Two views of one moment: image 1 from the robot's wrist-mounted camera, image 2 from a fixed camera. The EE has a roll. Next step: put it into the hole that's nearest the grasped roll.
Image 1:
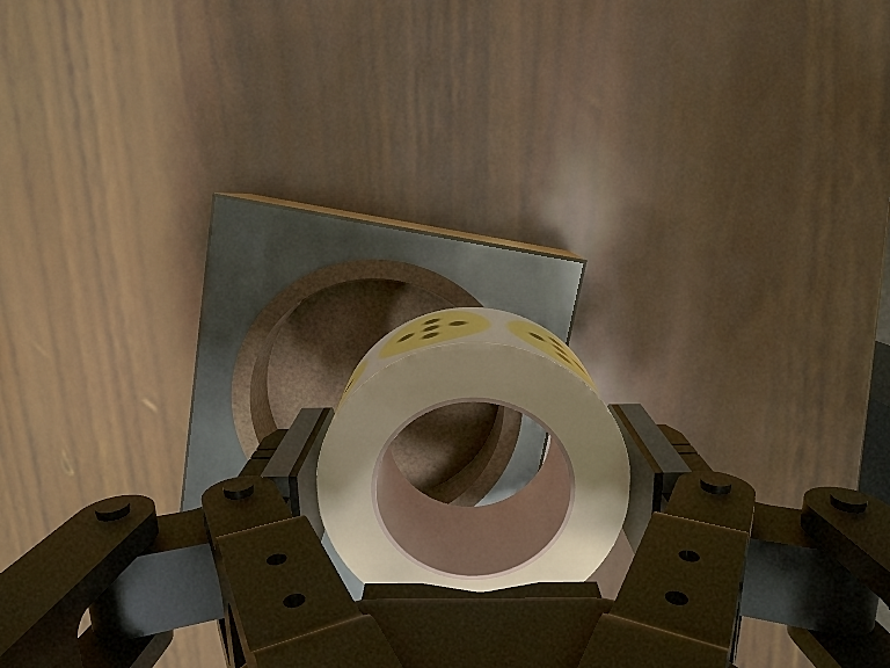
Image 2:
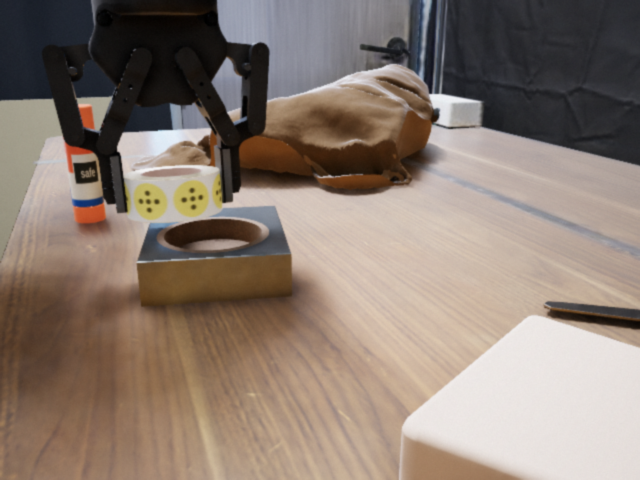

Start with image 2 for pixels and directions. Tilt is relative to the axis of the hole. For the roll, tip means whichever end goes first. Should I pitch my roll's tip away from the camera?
Yes.
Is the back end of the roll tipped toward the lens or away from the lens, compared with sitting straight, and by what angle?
Away from the lens, 5°
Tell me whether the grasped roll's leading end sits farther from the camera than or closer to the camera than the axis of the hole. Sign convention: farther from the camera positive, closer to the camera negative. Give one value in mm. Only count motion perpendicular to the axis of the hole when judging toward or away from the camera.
-1.5
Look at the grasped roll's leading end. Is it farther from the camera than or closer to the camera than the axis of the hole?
Closer
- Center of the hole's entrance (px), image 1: (376,405)
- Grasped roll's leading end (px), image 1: (469,434)
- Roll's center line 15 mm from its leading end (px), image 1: (471,463)
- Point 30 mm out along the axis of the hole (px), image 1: (360,446)
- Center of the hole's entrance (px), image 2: (213,233)
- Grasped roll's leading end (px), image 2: (175,212)
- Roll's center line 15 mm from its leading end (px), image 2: (173,190)
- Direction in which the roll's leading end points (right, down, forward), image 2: [0.04, 0.96, 0.26]
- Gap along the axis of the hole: 17.6 mm
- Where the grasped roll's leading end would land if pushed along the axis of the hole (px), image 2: (177,236)
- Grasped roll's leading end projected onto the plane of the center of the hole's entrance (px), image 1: (468,411)
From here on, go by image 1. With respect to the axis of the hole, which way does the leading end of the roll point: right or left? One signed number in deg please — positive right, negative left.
-1
